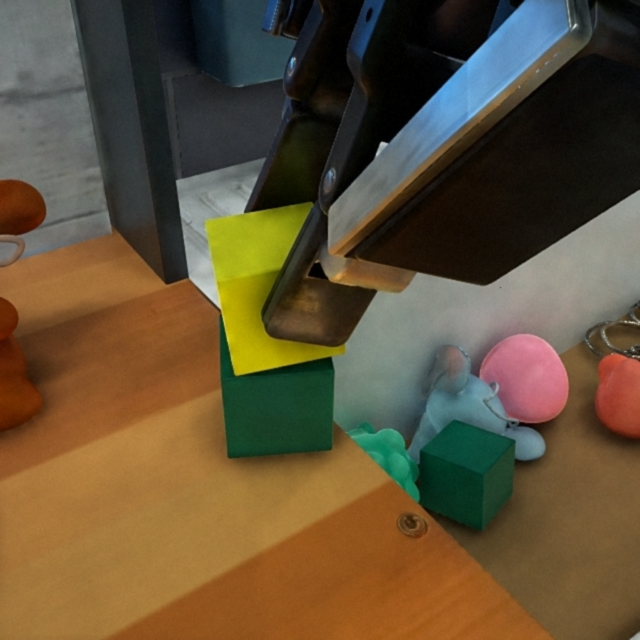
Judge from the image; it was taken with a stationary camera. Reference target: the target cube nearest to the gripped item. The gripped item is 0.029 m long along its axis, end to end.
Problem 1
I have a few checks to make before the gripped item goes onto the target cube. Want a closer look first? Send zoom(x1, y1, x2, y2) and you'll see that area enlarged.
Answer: zoom(170, 240, 380, 450)
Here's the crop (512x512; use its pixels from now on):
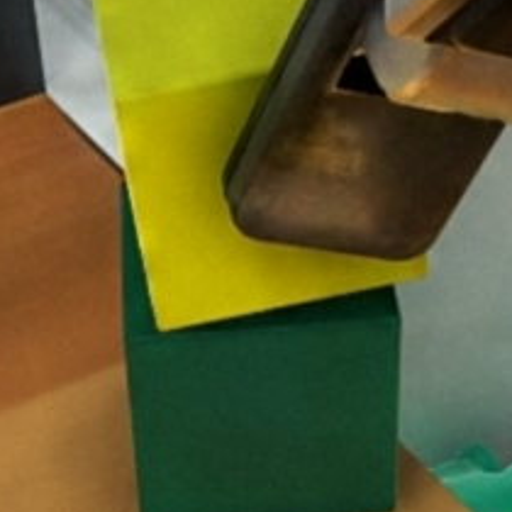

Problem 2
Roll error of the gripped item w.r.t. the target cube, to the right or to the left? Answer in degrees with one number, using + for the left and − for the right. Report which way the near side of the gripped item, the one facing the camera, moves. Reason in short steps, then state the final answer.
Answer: Across its bottom, its midline runs from (141, 249) to (397, 198)
Matched to the target cube, that would run from (140, 241) to (399, 206)
So it's rolled about 6° to the right
So: -6

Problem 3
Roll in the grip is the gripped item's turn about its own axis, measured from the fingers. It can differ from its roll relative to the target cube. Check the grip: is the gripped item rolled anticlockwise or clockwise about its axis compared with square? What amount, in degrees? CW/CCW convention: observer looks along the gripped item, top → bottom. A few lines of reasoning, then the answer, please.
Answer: Across its bottom, its midline runs from (141, 249) to (397, 198)
Square in the fingers, that would run from (140, 246) to (398, 202)
So it's rolled about 3° anticlockwise
So: anticlockwise, 3°

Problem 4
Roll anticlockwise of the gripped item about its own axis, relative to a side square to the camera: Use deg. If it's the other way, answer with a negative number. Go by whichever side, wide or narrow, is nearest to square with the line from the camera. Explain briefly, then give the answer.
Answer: Across its bottom, its midline runs from (141, 249) to (397, 198)
Square to the camera, that would run from (139, 241) to (399, 206)
So it's rolled about 6° anticlockwise
So: 6

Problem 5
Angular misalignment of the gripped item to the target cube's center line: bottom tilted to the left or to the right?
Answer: right

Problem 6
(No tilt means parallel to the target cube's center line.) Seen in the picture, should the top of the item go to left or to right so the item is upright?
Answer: right

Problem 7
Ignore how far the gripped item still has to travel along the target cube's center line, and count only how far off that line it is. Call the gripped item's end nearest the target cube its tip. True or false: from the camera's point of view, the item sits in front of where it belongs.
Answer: False

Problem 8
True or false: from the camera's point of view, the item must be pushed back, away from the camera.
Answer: False

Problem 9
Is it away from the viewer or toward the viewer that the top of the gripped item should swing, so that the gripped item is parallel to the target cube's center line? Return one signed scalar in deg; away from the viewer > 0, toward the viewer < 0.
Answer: 1
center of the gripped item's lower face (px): (270, 224)
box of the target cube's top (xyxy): [118, 161, 404, 339]
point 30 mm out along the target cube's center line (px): (245, 5)
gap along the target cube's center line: 1.9 mm
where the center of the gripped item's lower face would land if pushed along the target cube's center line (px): (270, 237)
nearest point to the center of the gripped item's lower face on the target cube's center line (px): (253, 230)
